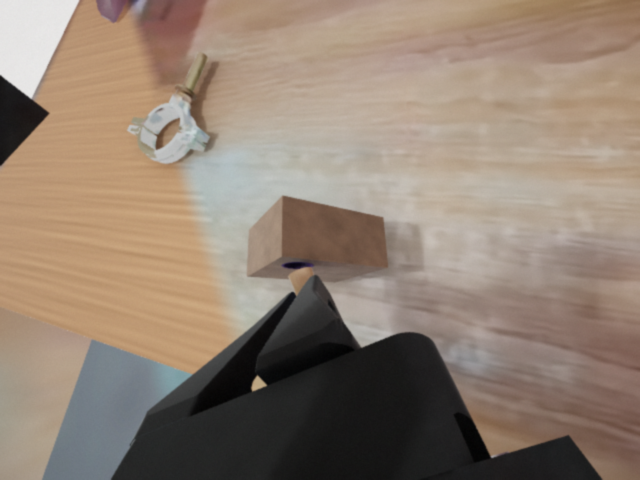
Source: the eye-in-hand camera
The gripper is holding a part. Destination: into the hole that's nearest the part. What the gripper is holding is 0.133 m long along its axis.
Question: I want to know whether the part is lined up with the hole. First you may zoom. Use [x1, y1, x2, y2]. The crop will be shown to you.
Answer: [240, 230, 340, 330]
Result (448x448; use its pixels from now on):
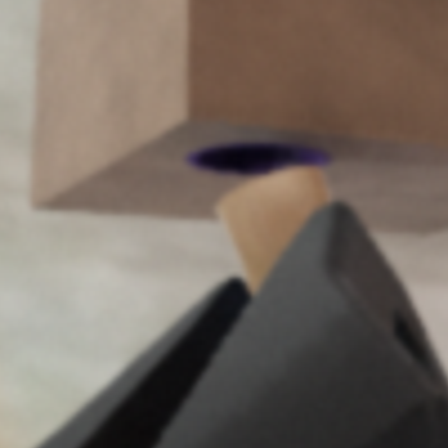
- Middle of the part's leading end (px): (269,188)
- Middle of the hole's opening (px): (259,159)
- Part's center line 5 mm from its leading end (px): (285,232)
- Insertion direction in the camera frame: [-0.02, -0.95, 0.30]
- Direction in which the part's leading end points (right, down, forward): [-0.36, -0.88, 0.32]
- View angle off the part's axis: 76 degrees
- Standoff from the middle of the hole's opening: 4.9 mm
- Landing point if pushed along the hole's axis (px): (269,144)

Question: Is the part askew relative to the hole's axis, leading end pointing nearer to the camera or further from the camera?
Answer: Further

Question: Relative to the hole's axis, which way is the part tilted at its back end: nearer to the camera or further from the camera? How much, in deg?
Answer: Nearer, 4 degrees

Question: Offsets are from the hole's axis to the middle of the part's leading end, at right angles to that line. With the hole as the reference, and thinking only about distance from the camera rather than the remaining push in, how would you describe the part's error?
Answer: Closer to the camera than the target

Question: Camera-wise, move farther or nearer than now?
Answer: Farther

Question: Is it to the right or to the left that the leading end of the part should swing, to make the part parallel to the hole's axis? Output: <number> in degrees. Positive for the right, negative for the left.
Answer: +19

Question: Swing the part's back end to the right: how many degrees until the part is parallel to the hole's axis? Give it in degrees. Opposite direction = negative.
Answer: -19

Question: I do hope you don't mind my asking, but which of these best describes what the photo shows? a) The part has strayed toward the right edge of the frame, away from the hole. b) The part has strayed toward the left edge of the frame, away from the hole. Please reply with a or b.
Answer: a

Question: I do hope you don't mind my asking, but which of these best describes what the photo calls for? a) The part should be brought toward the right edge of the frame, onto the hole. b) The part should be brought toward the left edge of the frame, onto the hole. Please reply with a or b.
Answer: b
